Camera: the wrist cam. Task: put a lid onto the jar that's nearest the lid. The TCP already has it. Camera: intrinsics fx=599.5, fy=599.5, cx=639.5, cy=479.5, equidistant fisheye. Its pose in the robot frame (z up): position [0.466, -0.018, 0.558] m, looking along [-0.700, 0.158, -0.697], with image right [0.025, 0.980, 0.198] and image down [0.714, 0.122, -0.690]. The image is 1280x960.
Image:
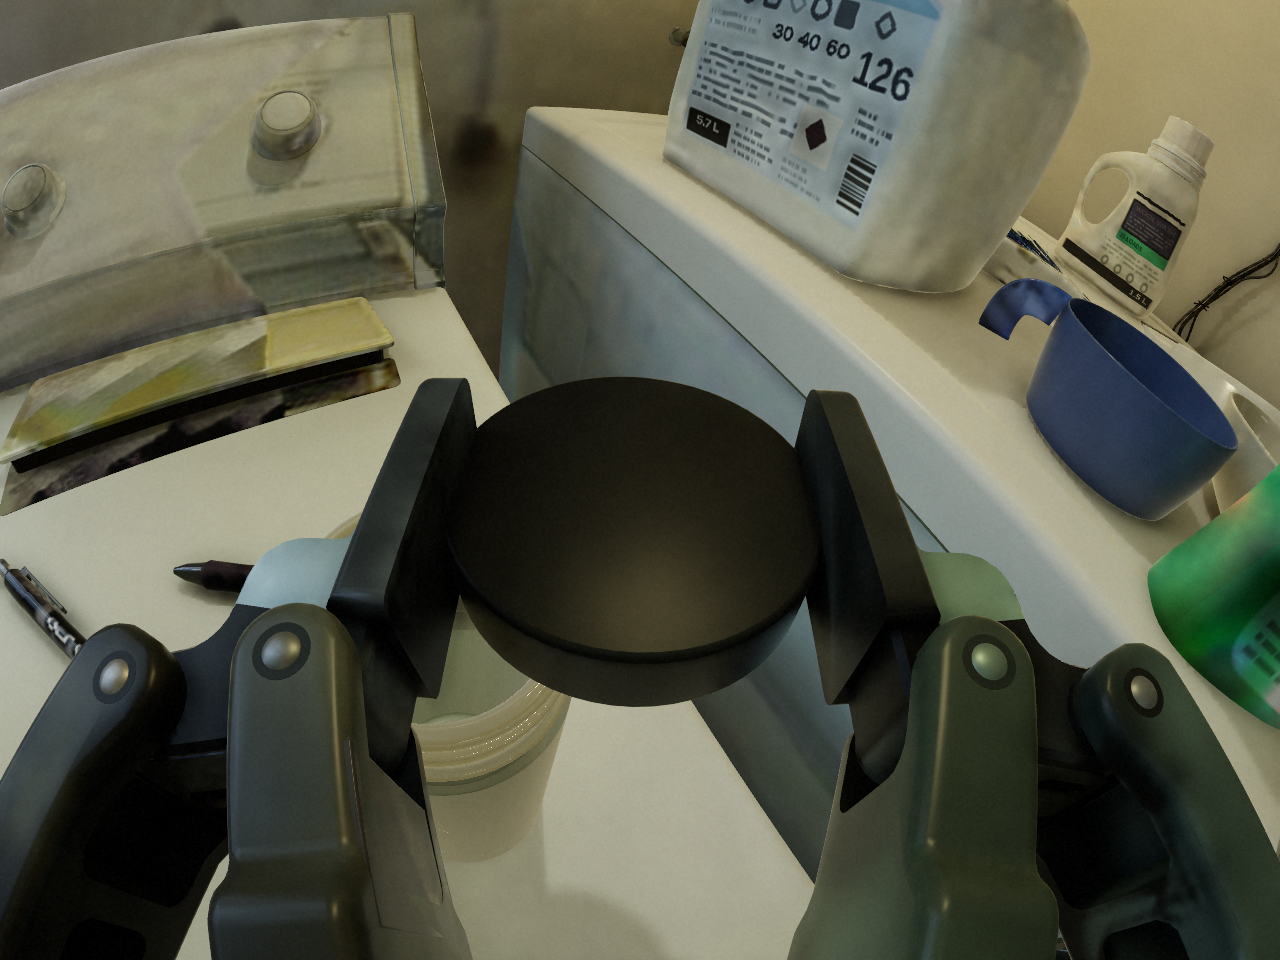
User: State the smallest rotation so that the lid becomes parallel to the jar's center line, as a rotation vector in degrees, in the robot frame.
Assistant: [-8, 0, 0]
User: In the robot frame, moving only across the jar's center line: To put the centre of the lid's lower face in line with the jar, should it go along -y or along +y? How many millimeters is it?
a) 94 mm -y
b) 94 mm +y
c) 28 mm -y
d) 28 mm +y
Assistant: c
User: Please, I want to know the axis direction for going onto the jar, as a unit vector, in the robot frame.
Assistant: [0.00, 0.00, -1.00]
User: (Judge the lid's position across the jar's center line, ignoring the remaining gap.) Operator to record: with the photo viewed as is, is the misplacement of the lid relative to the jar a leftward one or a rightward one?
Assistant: Rightward
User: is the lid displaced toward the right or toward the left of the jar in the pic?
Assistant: toward the right
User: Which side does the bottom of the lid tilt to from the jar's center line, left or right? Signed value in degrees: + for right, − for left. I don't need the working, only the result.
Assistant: 7.9
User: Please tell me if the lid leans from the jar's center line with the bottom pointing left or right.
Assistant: Right
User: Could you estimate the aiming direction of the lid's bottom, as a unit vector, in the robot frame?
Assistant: [0.01, 0.14, -0.99]
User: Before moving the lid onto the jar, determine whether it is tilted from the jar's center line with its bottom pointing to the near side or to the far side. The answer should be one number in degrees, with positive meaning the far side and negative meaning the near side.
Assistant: -0.4
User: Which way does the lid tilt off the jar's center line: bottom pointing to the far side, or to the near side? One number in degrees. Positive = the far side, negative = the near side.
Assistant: -0.4
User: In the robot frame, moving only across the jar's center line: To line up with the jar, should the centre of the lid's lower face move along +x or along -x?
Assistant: +x
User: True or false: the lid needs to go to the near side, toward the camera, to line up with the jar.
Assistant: True
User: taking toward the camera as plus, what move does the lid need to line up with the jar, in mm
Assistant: +8 mm
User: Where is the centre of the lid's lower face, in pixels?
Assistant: [630, 548]
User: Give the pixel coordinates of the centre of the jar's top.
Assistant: [429, 602]
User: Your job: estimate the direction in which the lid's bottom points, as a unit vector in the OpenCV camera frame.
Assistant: [-0.06, 0.70, 0.71]
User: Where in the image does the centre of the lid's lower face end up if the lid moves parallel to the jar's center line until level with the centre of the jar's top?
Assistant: [621, 575]
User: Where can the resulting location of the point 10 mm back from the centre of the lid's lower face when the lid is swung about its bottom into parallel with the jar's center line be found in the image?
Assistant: [644, 503]
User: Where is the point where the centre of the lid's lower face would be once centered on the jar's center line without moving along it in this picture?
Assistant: [425, 574]
